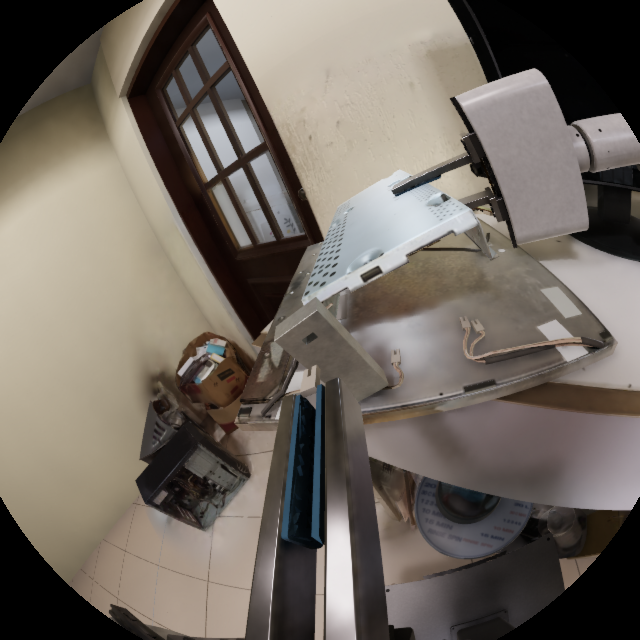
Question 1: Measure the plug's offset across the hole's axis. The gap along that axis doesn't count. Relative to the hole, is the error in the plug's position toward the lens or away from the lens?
Toward the lens
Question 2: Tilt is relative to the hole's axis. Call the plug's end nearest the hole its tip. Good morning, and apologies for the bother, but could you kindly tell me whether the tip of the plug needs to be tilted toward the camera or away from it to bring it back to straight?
Toward
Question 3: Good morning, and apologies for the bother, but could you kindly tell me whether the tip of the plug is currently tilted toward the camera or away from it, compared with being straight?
Away
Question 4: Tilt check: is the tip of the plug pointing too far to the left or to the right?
right
